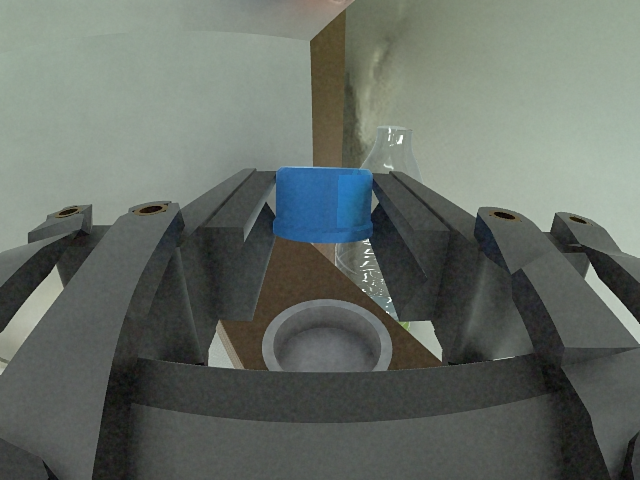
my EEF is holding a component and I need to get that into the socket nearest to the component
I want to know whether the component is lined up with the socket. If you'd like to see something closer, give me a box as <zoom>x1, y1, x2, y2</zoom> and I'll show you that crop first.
<zoom>170, 100, 500, 430</zoom>
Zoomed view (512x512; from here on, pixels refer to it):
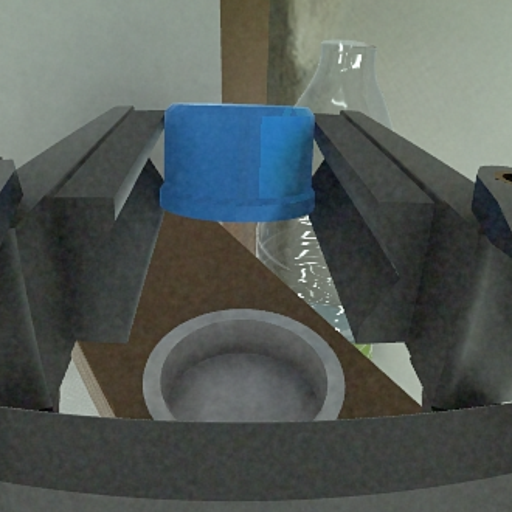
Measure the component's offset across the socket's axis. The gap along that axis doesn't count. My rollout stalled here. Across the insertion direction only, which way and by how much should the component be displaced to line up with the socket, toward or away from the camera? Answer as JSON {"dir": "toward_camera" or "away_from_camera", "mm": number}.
{"dir": "toward_camera", "mm": 19.7}
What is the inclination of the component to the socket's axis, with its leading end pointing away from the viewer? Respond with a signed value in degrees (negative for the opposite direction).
-18
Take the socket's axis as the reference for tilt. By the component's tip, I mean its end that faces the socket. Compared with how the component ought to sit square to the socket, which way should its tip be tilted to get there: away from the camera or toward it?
Away from the camera
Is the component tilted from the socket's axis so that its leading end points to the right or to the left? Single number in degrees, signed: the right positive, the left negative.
0
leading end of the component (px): (237, 203)
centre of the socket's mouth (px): (244, 376)
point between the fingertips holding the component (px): (236, 157)
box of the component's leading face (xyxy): [160, 189, 314, 222]
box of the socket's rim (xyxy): [160, 319, 327, 447]
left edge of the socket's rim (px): (160, 372)
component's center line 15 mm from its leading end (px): (239, 132)
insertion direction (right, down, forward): [-0.01, 0.85, 0.53]
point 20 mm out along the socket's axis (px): (247, 311)
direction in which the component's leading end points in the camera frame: [-0.03, 0.97, 0.24]
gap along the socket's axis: 32.9 mm
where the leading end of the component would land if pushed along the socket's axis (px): (234, 316)
